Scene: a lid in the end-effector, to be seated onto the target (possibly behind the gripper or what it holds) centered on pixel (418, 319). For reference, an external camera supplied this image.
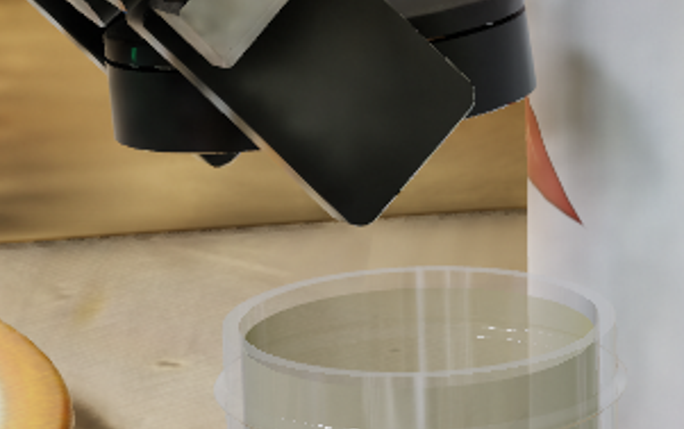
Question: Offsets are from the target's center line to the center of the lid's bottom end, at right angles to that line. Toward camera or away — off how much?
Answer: 23.6 mm away from the camera.
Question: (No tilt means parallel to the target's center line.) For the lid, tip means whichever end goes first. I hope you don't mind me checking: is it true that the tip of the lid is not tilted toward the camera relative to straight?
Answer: No
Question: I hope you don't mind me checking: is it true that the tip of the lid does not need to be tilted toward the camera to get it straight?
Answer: Yes
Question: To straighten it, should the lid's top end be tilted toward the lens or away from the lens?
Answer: Toward the lens, 5 degrees.
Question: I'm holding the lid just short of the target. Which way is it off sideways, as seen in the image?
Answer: Left.
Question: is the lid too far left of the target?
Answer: yes
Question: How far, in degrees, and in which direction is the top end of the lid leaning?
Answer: 5° to the left
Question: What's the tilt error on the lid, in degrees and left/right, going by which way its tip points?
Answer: 5° right
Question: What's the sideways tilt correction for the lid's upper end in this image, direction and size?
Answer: Right, 5°
